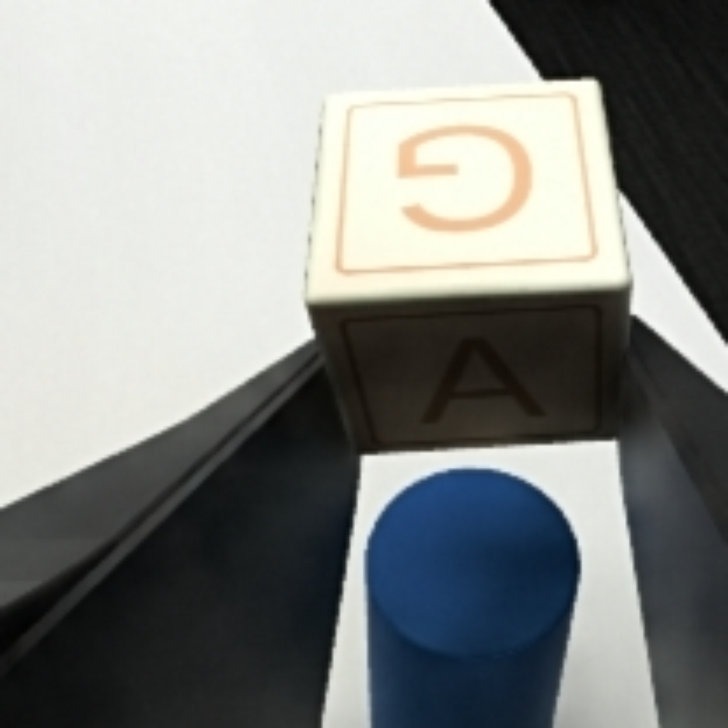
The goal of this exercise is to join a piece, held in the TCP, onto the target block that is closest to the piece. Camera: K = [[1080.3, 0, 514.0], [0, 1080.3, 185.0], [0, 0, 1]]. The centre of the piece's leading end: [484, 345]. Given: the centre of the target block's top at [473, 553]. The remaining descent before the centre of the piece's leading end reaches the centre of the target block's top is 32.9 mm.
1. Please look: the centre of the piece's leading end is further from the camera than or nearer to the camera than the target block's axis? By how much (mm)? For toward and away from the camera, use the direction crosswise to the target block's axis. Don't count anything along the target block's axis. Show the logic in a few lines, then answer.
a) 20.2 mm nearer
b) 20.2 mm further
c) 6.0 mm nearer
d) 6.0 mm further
Bottom at [484, 345], target block at [473, 553]
Gap along the axis ≈ 32.9 mm
Pushed straight on, it lands at [472, 514]
Its miss has a component of 39.4 px further from the camera
Scale that way ≈ 6.52 px/mm
Offset = 39.4 / 6.52 = 6.0 mm
Answer: d
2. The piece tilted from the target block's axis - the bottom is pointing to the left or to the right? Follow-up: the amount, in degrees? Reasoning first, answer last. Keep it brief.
Bottom at [484, 345]
20 mm back along its center line: [475, 237]
If it were straight, that would be at [493, 214]
The difference has a component of 15.6 px to the left
At about 9.57 px/mm, that's 15.6 / 9.57 = 1.6 mm
Its rear end leans asin(1.6 / 20) = 5° that way, so its bottom points to the right
Answer: Right, 5 degrees
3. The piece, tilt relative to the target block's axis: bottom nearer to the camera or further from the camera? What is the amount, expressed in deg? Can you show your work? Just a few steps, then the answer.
Bottom at [484, 345]
20 mm back along its center line: [475, 237]
If it were straight, that would be at [493, 214]
The difference has a component of 21.2 px nearer to the camera
At about 6.18 px/mm, that's 21.2 / 6.18 = 3.4 mm
Its rear end leans asin(3.4 / 20) = 10° that way, so its bottom points further from the camera
Answer: Further, 10 degrees
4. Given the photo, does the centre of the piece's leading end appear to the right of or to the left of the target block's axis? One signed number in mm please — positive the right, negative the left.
-0.6
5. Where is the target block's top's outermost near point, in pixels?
[466, 658]
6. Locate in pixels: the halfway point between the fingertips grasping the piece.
[476, 347]
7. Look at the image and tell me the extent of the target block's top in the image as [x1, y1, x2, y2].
[364, 465, 581, 658]
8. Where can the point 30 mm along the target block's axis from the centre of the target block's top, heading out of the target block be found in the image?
[484, 402]
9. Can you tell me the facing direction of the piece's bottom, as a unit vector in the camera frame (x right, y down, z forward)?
[0.02, 0.67, 0.74]
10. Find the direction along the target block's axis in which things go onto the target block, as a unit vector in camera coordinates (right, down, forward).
[-0.07, 0.79, 0.62]
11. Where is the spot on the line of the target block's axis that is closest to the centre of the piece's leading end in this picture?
[486, 385]
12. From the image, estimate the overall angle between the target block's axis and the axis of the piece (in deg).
11 degrees
